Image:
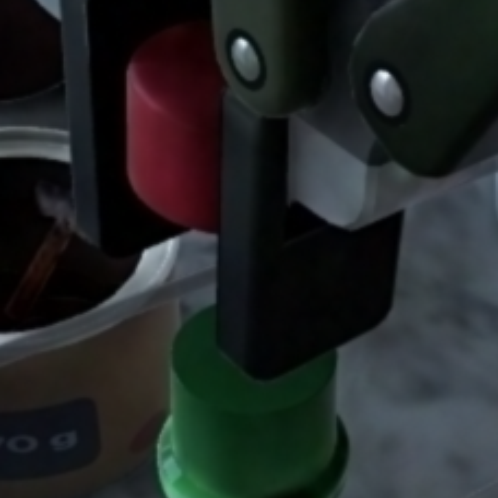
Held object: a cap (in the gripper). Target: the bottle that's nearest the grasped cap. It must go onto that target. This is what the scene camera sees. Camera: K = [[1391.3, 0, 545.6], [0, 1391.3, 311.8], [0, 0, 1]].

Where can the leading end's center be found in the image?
[236, 174]

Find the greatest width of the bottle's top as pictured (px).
169 px

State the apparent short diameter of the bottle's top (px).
118 px

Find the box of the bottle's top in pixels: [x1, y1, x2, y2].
[169, 295, 337, 413]

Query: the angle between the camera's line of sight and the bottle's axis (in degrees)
44 deg

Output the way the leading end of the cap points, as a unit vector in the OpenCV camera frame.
[-0.19, 0.75, 0.63]

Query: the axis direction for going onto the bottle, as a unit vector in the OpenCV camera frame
[-0.14, 0.72, 0.68]

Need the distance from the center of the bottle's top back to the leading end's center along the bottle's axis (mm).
27.4 mm

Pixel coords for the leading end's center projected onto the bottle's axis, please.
[255, 186]

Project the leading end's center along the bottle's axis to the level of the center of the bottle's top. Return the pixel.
[237, 340]

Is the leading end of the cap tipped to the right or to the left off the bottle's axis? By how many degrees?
Left, 3 deg

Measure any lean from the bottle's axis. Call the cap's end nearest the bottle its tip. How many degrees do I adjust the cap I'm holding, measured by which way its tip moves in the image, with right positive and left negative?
3°

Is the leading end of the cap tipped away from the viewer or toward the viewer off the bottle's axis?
Toward

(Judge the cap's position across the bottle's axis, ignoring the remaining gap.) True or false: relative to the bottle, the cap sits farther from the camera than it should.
True

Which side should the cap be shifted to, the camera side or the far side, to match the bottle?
The camera side, 2.1 mm.
